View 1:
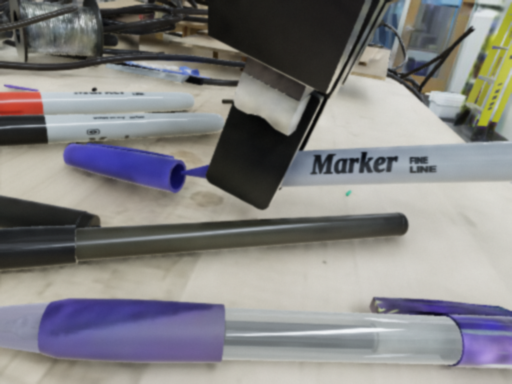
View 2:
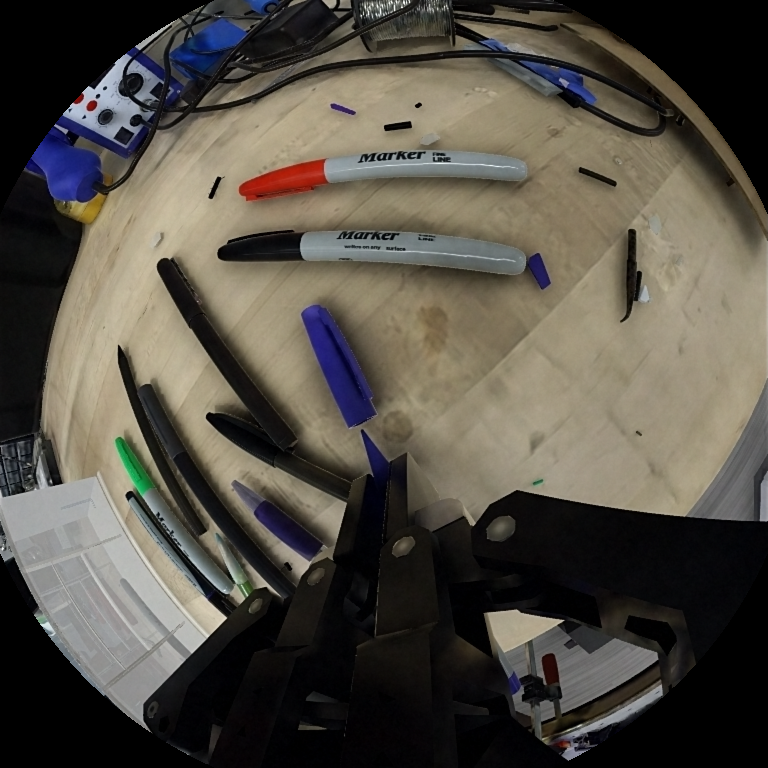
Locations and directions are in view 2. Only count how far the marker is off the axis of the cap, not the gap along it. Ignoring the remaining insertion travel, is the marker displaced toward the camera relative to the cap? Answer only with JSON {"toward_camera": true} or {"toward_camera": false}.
{"toward_camera": true}

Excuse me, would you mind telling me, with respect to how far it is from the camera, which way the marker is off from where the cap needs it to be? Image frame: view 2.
Too near the camera

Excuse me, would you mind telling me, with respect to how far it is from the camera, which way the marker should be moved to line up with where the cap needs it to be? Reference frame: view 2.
Farther from the camera

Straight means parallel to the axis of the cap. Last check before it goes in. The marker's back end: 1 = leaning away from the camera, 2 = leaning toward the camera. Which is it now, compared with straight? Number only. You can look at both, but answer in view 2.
2

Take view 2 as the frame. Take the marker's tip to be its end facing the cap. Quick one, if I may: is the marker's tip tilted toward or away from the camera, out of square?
Away

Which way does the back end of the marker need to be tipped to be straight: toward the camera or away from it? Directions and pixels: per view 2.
The back end needs to be tipped away from the camera.

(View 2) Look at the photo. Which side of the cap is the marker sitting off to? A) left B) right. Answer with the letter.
A

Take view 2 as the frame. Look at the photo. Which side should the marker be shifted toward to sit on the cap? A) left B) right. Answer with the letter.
B

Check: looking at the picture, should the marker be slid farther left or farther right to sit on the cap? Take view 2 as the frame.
Farther right
